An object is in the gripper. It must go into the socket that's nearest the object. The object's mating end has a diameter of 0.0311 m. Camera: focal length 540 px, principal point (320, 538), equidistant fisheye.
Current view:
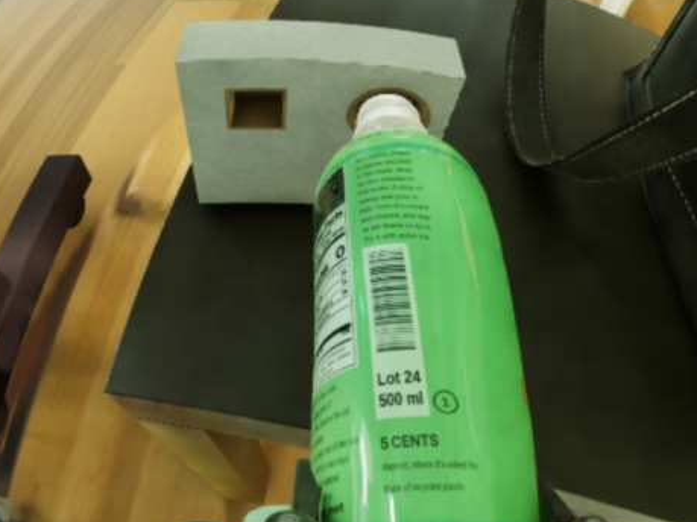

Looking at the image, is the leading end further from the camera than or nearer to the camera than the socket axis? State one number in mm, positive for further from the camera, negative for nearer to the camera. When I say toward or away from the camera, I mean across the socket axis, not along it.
-17.7
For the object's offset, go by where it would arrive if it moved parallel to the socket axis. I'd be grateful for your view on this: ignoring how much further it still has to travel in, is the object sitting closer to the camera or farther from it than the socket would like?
closer
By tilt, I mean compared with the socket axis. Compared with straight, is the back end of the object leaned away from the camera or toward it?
Toward the camera
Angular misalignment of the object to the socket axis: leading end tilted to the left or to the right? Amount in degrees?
1° left
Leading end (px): (387, 115)
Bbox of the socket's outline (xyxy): [352, 91, 425, 141]
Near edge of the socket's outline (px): (385, 91)
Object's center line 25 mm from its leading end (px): (391, 147)
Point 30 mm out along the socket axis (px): (392, 157)
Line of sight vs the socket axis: 42°
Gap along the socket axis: 18.2 mm
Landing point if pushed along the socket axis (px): (384, 91)
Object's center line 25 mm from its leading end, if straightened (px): (390, 151)
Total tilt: 5°
